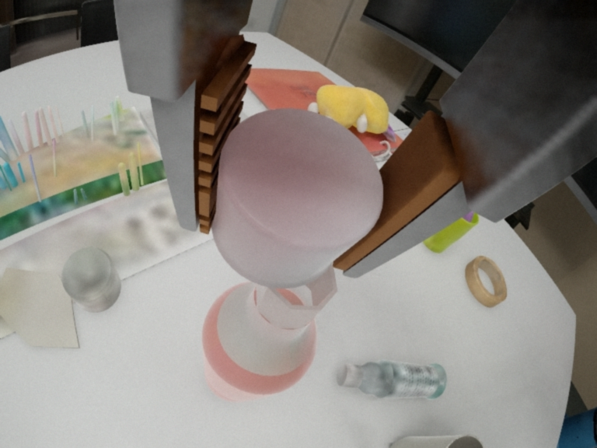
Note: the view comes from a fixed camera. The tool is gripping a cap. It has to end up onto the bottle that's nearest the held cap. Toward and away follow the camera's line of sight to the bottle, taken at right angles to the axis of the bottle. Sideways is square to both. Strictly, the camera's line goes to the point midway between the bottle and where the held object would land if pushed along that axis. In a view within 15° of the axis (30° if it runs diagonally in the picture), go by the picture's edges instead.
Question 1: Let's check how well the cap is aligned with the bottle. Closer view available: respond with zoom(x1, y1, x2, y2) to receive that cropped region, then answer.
zoom(90, 120, 350, 380)
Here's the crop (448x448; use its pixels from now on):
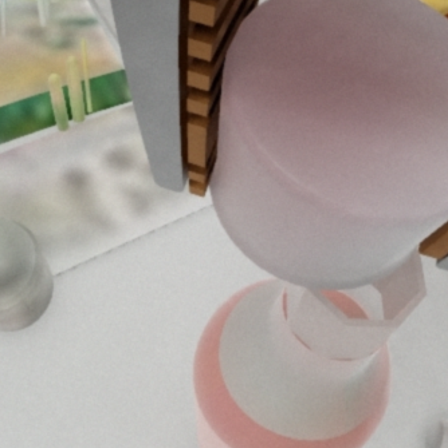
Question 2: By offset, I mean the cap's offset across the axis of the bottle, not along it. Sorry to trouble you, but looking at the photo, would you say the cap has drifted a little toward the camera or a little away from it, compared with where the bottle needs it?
toward
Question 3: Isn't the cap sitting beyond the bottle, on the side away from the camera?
No
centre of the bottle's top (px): (366, 268)
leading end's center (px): (326, 175)
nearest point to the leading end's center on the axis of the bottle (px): (420, 189)
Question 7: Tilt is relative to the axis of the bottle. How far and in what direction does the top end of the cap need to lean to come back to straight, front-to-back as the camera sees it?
12.4° away from the camera
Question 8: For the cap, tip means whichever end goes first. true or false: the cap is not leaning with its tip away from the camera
false
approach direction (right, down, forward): [-0.30, 0.61, 0.74]
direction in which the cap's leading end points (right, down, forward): [-0.28, 0.42, 0.86]
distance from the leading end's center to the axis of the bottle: 13.9 mm
